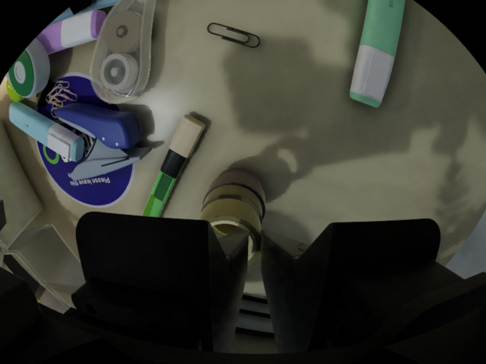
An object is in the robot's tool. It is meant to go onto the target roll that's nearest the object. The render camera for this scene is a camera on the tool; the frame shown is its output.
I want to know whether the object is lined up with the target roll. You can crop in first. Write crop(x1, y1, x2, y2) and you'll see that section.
crop(190, 150, 310, 270)
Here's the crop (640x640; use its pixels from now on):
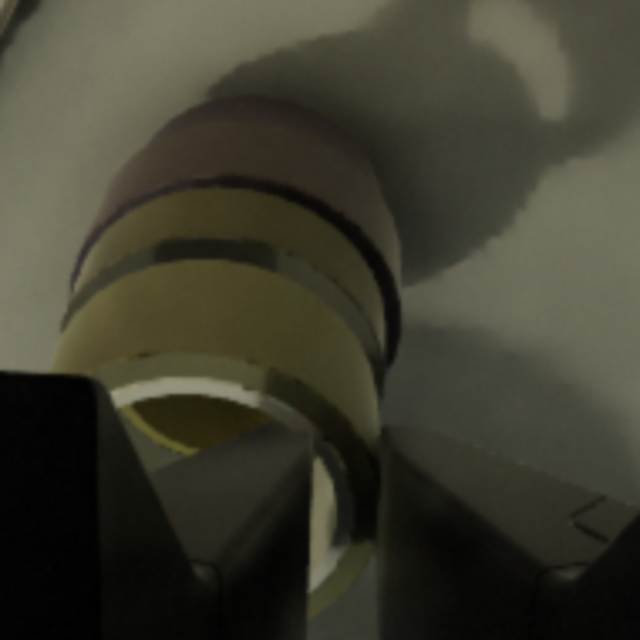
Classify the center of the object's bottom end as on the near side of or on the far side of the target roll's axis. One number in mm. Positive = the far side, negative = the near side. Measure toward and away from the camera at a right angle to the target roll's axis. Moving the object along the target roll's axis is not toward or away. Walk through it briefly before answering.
Leading end at (211, 405), target roll at (218, 377)
Gap along the axis ≈ 14.5 mm
Pushed straight on, it lands at (225, 321)
Its miss has a component of 56.6 px to the near side
Scale that way ≈ 7.05 px/mm
Offset = 56.6 / 7.05 = 8.0 mm
Final answer: -8.0
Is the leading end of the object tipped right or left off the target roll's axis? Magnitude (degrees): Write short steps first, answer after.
Leading end at (211, 405)
10 mm back along its center line: (202, 462)
If it were straight, that would be at (199, 471)
The difference has a component of 1.7 px right
At about 10.68 px/mm, that's 1.7 / 10.68 = 0.2 mm
Its tail end leans asin(0.2 / 10) = 1° that way, so its leading end points left
Final answer: 1° left
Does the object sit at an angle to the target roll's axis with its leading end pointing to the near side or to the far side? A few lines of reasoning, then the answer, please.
If it were straight, the object would be seen about 40° from end-on
It's seen about 33° from end-on
Its tail end leans 40 - 33 = 7° to the near side, so its leading end points to the far side
Final answer: Far side
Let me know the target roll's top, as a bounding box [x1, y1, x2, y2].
[58, 237, 384, 497]
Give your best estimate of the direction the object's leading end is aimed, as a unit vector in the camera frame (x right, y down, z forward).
[0.03, -0.37, 0.93]
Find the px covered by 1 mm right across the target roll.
8.8
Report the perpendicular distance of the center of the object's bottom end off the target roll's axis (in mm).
8.0
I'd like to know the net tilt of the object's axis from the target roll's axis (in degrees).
7
